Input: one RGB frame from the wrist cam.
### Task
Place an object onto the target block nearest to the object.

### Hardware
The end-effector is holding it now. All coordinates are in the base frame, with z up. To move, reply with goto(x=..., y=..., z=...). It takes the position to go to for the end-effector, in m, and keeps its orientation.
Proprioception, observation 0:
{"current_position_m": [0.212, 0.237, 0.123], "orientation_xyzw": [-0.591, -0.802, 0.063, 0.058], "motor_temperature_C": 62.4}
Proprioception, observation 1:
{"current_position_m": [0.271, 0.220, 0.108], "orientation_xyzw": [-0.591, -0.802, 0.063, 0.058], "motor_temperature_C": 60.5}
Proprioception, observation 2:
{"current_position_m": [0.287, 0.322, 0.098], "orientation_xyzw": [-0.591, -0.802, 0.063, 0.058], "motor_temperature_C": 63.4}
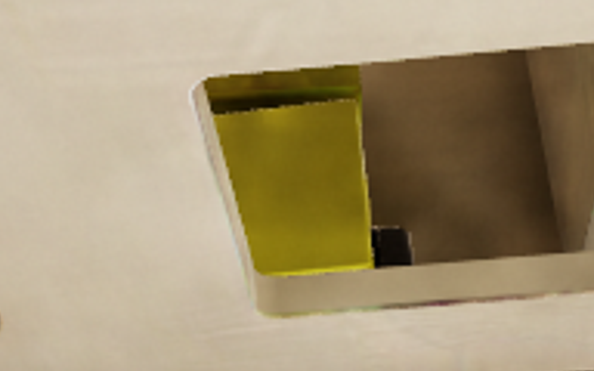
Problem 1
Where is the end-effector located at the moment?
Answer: [0.287, 0.322, 0.098]
